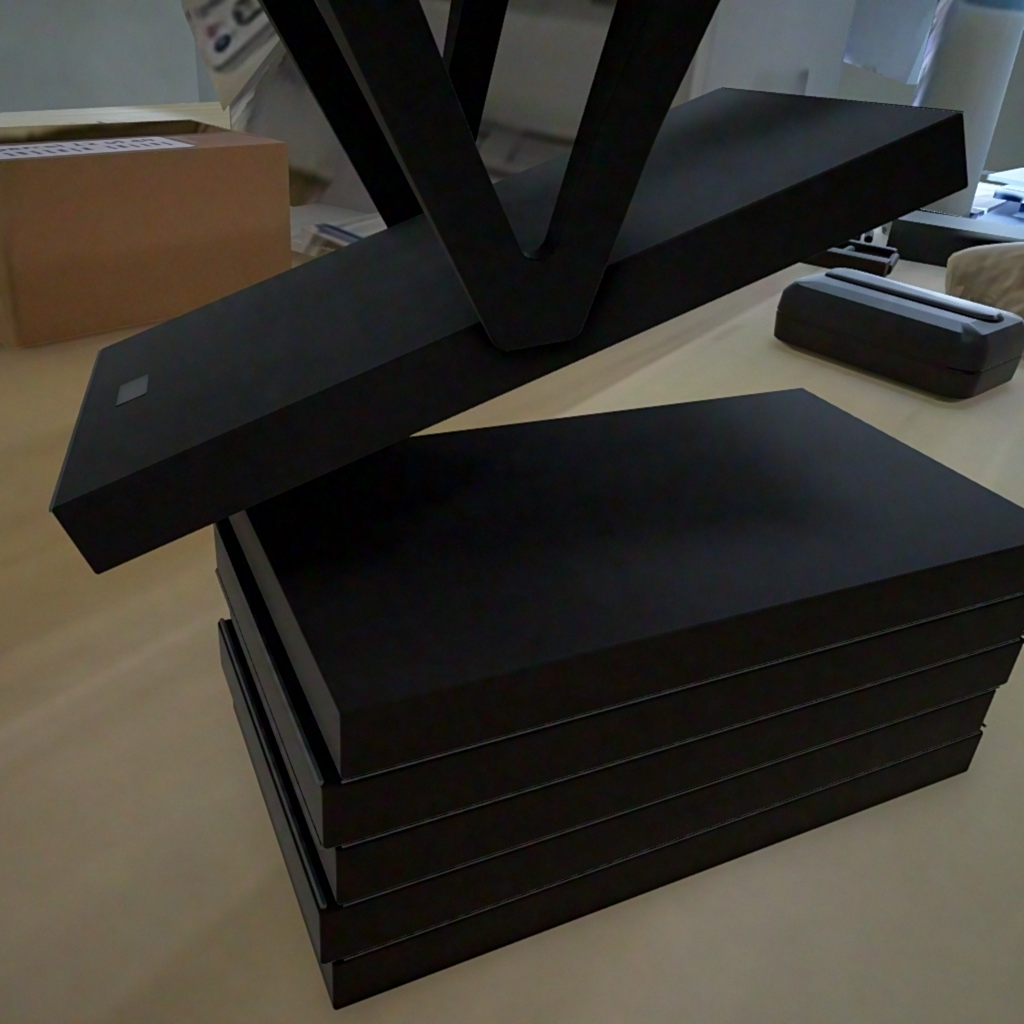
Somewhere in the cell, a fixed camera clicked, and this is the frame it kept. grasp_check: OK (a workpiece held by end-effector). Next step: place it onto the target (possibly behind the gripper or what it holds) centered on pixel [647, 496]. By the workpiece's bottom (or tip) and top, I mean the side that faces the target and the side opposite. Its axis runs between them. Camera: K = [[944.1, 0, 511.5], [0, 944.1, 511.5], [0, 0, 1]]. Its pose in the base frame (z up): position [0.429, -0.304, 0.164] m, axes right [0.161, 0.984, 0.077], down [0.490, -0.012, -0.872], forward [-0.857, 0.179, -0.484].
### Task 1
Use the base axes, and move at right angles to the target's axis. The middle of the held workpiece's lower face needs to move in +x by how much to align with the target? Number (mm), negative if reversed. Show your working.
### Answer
Move right ≈ 38.8 mm, along [0.26, 0.97, 0.00]
Move away from the camera ≈ -8.6 mm, along [-0.97, 0.26, 0.00]
x: 38.8 × 0.26 + -8.6 × -0.97 = 18.4 mm
So: +18.4
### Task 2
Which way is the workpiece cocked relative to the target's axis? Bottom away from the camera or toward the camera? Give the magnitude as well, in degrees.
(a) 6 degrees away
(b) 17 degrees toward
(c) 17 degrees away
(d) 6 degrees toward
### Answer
a
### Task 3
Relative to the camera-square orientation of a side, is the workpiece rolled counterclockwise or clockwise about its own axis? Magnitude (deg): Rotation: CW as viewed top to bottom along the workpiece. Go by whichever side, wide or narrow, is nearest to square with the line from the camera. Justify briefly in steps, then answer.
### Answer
Across its bottom, its midline runs from (116, 470) to (828, 159)
Square to the camera, that would run from (125, 443) to (861, 169)
So it's rolled about 9° counterclockwise
So: 9 degrees counterclockwise
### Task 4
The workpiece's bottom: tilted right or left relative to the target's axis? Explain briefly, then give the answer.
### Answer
Bottom at (486, 309)
10 mm back along its center line: (469, 264)
If it were straight, that would be at (489, 261)
The difference has a component of 18.6 px left
At about 4.88 px/mm, that's 18.6 / 4.88 = 3.8 mm
Its top leans asin(3.8 / 10) = 22° that way, so its bottom points right
So: Right
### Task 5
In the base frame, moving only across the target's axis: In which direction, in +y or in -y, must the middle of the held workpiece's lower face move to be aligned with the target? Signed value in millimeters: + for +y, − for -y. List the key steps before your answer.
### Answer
Move right ≈ 38.8 mm, along [0.26, 0.97, 0.00]
Move away from the camera ≈ -8.6 mm, along [-0.97, 0.26, 0.00]
y: 38.8 × 0.97 + -8.6 × 0.26 = 35.4 mm
So: +35.4
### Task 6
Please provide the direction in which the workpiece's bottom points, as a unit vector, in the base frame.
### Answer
[0.01, 0.39, -0.92]
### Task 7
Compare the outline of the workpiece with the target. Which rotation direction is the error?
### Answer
Clockwise
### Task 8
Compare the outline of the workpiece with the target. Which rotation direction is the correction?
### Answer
Counterclockwise
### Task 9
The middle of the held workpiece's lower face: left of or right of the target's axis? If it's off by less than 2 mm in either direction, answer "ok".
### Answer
Left
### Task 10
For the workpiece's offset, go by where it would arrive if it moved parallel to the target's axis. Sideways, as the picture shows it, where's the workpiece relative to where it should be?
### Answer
Too far left
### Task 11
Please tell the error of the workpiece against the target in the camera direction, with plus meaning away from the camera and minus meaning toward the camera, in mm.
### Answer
+8.6 mm
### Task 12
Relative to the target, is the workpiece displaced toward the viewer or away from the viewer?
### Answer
Away from the viewer
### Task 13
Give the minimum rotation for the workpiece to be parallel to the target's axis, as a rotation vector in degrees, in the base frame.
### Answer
[-23, 0, 0]
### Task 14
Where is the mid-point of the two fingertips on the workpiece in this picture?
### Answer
(469, 282)
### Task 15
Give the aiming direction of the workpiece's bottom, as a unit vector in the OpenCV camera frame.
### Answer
[0.32, 0.80, 0.51]
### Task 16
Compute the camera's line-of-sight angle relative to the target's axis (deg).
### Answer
63
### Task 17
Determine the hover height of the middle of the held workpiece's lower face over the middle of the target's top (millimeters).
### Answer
35.0
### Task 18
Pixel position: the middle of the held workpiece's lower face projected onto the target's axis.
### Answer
(673, 341)
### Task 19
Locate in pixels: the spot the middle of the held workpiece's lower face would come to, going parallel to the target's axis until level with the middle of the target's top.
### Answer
(476, 459)
